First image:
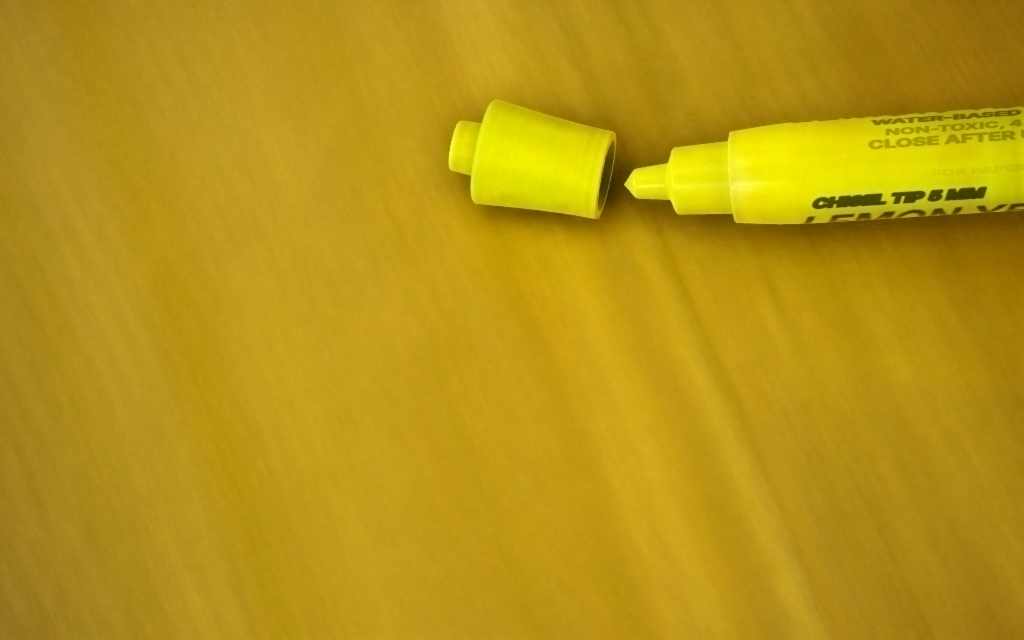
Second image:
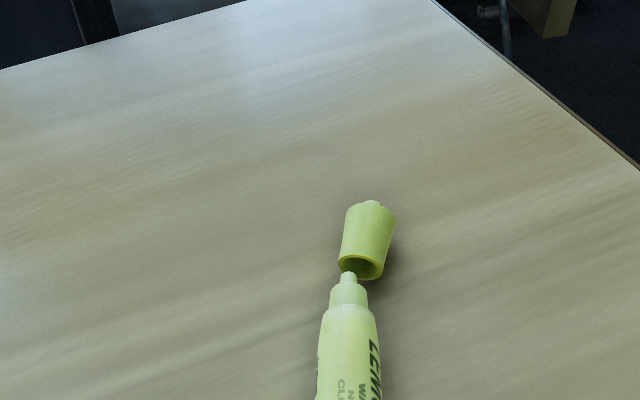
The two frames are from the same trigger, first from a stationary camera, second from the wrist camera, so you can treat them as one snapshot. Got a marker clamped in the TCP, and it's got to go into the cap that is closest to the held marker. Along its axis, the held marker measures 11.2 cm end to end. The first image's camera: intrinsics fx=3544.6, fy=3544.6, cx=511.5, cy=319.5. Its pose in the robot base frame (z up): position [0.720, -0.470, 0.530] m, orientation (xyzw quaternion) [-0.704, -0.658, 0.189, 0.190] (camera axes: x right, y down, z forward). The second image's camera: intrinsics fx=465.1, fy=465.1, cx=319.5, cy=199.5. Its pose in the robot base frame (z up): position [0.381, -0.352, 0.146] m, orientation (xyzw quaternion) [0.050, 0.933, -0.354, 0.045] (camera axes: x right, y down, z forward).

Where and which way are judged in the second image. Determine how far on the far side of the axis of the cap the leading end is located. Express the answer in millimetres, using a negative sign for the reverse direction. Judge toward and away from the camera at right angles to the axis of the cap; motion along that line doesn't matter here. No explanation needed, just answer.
-2.2

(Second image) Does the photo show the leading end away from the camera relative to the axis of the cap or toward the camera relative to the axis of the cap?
toward

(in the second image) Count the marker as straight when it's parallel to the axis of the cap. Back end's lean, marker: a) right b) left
a

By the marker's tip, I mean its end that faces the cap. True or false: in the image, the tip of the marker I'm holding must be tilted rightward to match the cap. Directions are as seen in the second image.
True

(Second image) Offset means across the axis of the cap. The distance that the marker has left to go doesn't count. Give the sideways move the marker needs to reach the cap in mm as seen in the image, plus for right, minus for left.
+3.4 mm

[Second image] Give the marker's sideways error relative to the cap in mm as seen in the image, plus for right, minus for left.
-3.4 mm

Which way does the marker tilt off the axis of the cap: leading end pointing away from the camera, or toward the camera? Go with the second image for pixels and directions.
away

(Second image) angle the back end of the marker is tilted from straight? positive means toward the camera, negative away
+11.1°

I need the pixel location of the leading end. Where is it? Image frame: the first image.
[624, 184]

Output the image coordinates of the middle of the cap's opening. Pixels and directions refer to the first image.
[606, 175]

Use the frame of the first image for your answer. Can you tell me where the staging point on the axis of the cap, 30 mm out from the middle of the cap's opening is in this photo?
[773, 209]

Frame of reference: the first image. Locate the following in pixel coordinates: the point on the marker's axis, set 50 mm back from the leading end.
[911, 165]

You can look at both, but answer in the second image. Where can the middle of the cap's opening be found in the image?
[359, 268]

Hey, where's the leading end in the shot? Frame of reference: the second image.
[348, 272]

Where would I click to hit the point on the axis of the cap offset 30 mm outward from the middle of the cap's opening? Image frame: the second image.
[341, 350]

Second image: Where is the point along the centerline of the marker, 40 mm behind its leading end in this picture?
[348, 384]

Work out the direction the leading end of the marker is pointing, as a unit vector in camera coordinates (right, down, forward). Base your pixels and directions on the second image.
[0.05, -0.64, 0.76]

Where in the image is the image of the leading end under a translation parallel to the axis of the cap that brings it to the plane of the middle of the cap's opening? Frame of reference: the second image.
[350, 262]

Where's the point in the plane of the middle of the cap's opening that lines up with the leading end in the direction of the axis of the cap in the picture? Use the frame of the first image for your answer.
[602, 180]
